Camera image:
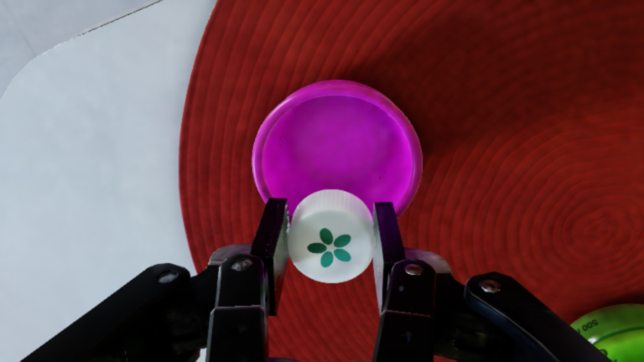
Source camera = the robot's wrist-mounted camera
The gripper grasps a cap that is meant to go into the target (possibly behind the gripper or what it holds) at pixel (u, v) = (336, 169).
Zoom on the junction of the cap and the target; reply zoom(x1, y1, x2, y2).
zoom(140, 0, 500, 360)
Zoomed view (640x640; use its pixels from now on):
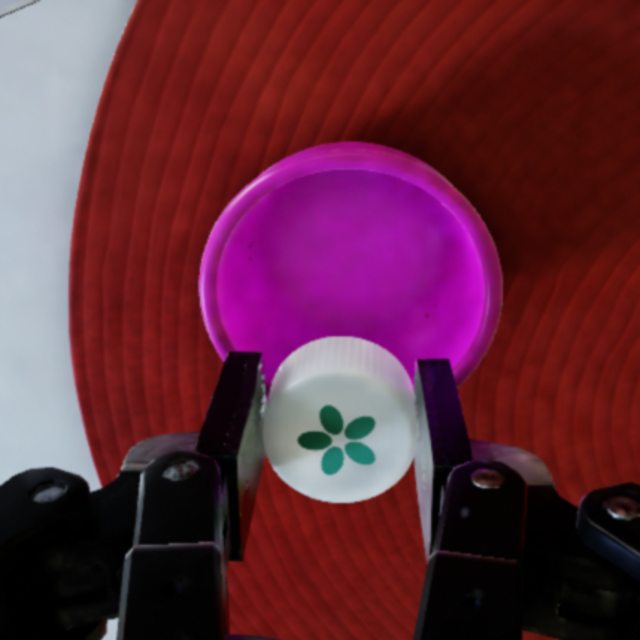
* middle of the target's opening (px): (349, 301)
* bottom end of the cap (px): (341, 400)
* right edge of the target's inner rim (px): (487, 309)
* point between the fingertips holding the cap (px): (341, 396)
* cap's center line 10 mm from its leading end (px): (340, 424)
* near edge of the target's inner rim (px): (356, 168)
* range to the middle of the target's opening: 17.4 cm
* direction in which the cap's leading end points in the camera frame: [0.04, -0.40, 0.92]
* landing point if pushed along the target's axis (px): (342, 396)

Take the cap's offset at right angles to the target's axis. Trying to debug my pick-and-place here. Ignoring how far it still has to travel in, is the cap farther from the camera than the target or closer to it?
Farther

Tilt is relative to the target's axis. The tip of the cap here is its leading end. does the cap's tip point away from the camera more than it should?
yes

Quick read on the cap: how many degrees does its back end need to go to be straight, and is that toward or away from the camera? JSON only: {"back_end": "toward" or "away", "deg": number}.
{"back_end": "away", "deg": 3}
